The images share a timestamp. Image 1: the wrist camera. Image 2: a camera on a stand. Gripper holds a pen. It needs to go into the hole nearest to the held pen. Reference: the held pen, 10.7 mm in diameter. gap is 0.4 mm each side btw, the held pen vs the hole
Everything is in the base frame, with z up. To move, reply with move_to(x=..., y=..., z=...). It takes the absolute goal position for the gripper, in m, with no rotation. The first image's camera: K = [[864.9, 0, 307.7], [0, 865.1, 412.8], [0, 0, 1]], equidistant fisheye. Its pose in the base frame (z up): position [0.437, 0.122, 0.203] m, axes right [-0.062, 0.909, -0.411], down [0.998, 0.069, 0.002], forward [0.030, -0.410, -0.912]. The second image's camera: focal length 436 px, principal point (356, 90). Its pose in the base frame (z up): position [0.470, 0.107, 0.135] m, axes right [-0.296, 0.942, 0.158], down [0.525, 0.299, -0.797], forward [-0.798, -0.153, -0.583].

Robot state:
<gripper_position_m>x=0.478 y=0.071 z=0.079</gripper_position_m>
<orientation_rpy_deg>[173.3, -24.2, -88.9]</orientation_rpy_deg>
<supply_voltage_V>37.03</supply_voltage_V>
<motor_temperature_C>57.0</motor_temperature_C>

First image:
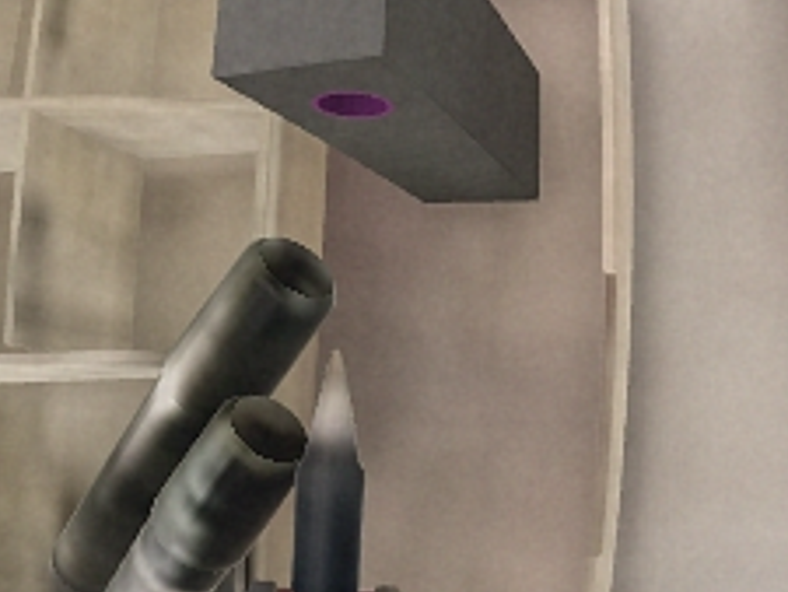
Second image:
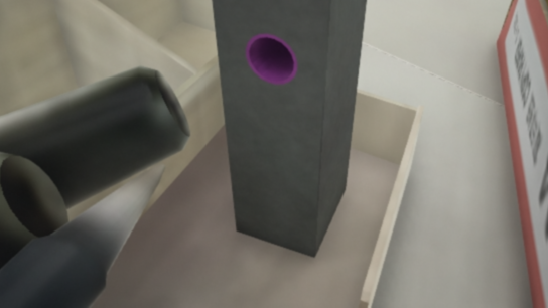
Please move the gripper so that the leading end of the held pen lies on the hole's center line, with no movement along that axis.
move_to(x=0.478, y=0.070, z=0.076)
